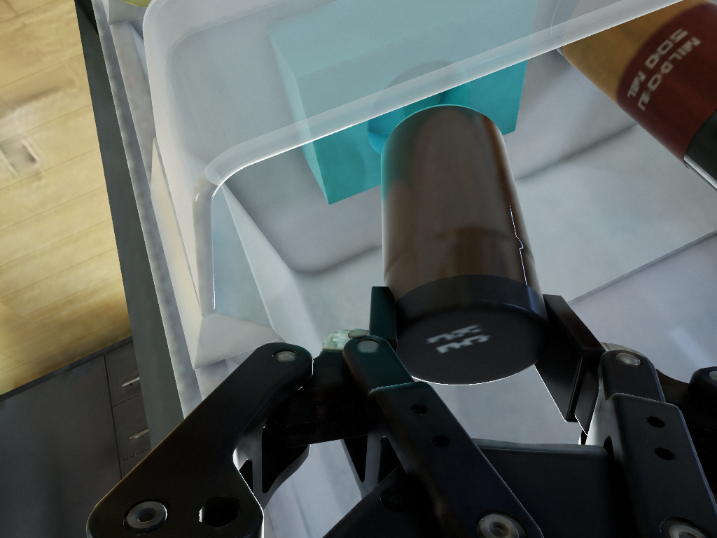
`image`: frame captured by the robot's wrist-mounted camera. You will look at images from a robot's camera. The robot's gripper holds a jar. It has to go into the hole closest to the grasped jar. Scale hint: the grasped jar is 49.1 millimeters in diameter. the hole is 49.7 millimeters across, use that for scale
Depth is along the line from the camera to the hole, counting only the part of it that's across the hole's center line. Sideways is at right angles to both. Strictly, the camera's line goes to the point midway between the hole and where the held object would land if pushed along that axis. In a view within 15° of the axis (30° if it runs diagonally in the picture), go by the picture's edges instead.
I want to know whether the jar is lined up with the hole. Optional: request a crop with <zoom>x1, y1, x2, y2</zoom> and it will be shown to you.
<zoom>300, 0, 710, 410</zoom>
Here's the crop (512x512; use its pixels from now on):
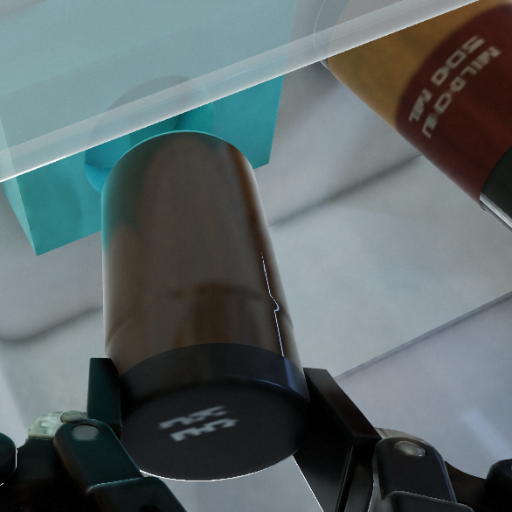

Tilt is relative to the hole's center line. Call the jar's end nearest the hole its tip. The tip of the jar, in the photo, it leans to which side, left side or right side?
right

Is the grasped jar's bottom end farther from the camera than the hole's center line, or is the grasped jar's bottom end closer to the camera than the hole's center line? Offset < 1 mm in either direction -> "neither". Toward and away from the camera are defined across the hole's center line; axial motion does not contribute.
closer

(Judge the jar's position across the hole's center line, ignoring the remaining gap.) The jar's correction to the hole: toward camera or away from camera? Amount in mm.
Away from camera, 1.7 mm.

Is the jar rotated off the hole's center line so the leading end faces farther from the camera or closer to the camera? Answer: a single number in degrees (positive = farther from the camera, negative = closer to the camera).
15.5
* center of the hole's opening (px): [150, 142]
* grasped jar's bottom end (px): [176, 189]
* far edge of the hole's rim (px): [177, 179]
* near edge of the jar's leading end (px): [144, 136]
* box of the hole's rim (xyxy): [84, 75, 214, 199]
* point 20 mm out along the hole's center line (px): [177, 178]
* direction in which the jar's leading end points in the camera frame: [0.01, -0.78, 0.62]
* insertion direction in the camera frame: [-0.38, -0.75, 0.54]

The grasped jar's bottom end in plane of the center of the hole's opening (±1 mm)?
no
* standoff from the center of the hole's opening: 24.8 mm
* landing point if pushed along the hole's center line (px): [143, 143]
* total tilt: 23.2 degrees
